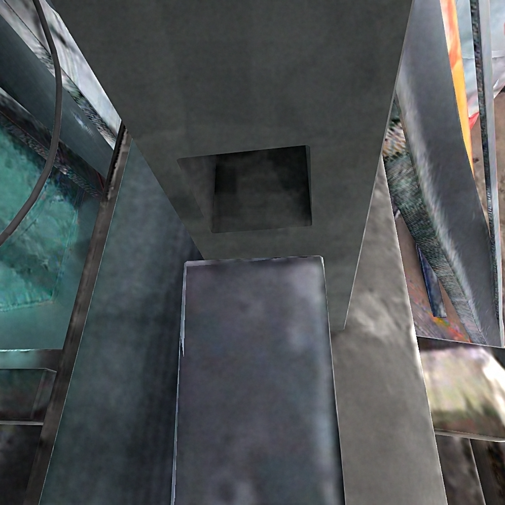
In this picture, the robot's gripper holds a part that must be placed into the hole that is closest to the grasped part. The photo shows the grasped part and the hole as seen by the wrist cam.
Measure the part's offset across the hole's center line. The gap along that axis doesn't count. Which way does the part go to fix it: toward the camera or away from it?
Away from the camera, 0.7 mm.

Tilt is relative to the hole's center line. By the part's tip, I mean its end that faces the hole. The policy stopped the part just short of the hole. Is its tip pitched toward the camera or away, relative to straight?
Its tip is pitched toward the camera.
